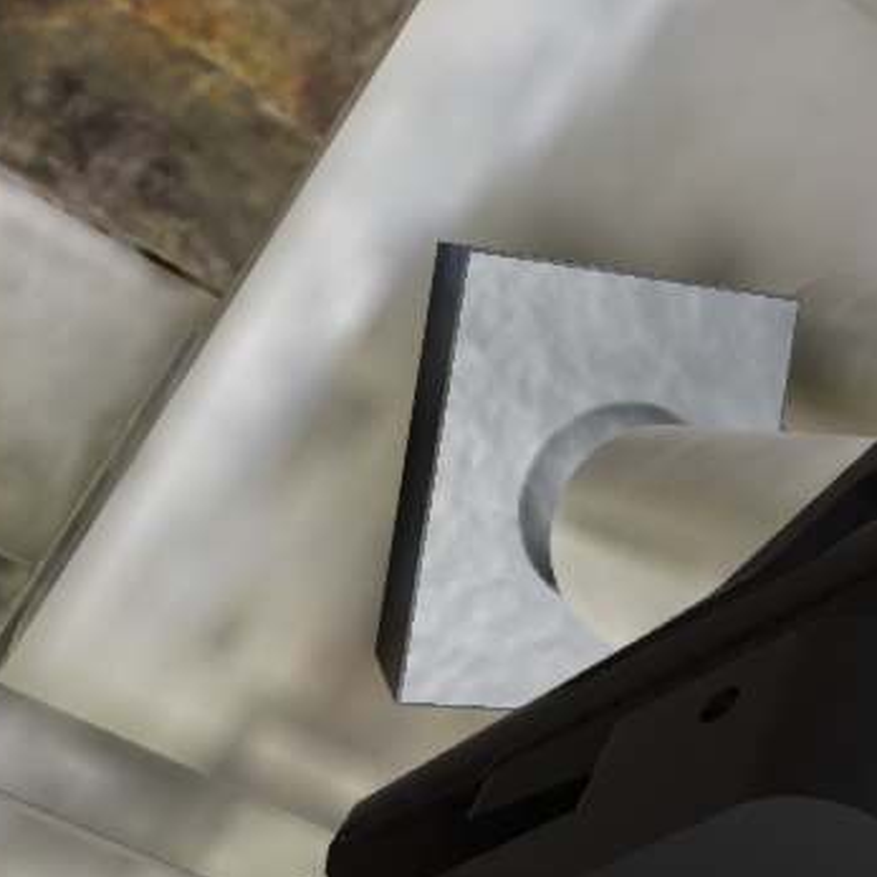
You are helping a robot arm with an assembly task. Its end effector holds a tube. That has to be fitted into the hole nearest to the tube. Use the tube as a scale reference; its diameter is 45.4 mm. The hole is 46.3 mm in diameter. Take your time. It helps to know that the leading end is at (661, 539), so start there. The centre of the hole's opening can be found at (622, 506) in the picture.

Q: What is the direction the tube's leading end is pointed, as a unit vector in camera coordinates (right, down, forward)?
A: [-0.31, 0.08, 0.95]
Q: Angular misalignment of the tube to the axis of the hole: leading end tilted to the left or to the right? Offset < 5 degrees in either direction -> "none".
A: none
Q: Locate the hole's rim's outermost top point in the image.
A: (622, 400)
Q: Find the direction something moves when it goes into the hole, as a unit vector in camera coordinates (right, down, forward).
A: [-0.32, -0.05, 0.94]
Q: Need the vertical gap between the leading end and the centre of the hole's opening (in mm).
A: 29.3
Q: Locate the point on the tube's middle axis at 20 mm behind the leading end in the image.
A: (692, 548)
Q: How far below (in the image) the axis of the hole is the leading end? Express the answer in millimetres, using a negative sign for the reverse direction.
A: 0.7
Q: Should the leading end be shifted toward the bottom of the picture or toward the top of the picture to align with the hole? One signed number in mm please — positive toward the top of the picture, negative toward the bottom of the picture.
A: 0.7
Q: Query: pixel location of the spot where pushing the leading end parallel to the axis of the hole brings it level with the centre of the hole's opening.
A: (621, 509)
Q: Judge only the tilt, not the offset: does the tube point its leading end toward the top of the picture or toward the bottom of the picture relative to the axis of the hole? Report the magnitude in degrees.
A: 7 degrees down
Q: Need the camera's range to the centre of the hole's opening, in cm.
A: 32.7 cm
